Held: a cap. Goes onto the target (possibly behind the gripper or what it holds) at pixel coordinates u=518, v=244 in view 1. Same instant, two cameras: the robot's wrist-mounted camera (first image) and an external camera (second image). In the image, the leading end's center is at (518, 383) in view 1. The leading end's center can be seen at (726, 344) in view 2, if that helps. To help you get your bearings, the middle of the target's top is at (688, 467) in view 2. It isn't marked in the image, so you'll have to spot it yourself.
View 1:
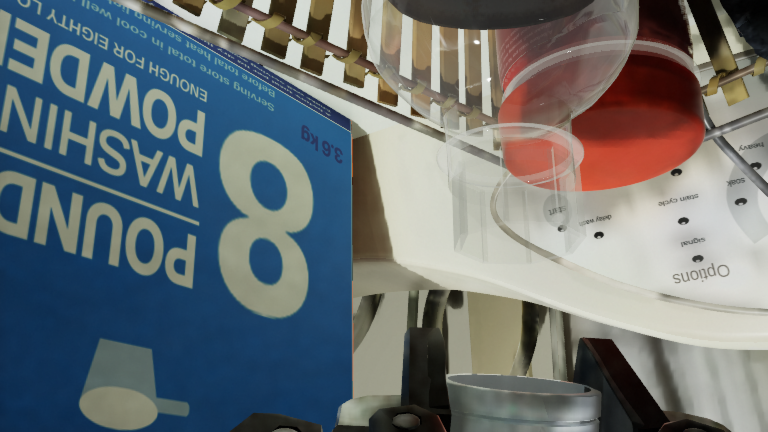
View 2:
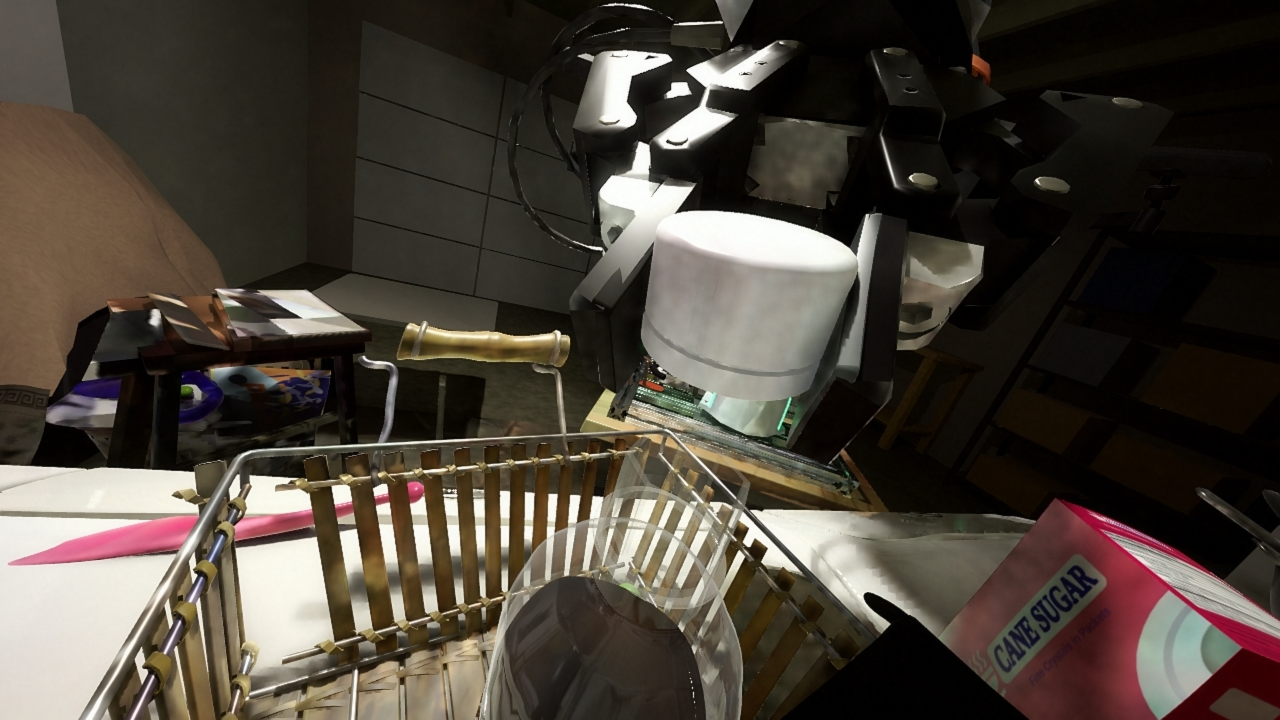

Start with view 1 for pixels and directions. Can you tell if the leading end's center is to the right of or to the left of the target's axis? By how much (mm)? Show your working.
Leading end at (518, 383), target at (518, 244)
Gap along the axis ≈ 27.2 mm
Pushed straight on, it lands at (509, 249)
Its miss has a component of 8.7 px to the left
Scale that way ≈ 5.0 px/mm
Offset = 8.7 / 5.0 = 1.7 mm
Answer: Left, 1.7 mm

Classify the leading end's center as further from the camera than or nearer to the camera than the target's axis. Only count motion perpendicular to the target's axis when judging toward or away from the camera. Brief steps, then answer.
View 1: leading end at (518, 383), target at (518, 244)
View 2: leading end at (726, 344), target at (688, 467)
Let g be the gap along the axis, d the offset away from view 1's camera, and s the offset to the right in view 1
s ≈ -1.7 mm
In view 1 it looks 26.5 mm out along the axis: 0.94 g + 0.34 d = 26.5
In view 2 it looks 22.1 mm out along the axis: 0.86 g - 0.5 d + 0.07 s = 22.1
Solving: g = 27.3 mm, d = 2.5 mm
Answer: Further

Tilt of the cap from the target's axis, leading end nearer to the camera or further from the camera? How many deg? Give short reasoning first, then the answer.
If it were straight, the cap would be seen about 80° from end-on
It's seen about 96° from end-on
Its back end leans 96 - 80 = 16° further from the camera, so its leading end points nearer to the camera
Answer: Nearer, 16°

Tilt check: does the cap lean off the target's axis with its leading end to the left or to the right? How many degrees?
Right, 7°
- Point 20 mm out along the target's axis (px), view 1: (524, 342)
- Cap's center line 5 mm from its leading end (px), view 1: (516, 409)
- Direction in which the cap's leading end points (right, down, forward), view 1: [0.07, -0.99, 0.09]
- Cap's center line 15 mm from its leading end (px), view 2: (747, 262)
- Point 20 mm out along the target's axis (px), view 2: (721, 379)
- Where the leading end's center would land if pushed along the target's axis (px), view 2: (679, 471)

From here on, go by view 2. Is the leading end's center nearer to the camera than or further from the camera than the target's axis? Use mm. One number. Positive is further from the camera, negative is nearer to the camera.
-2.8
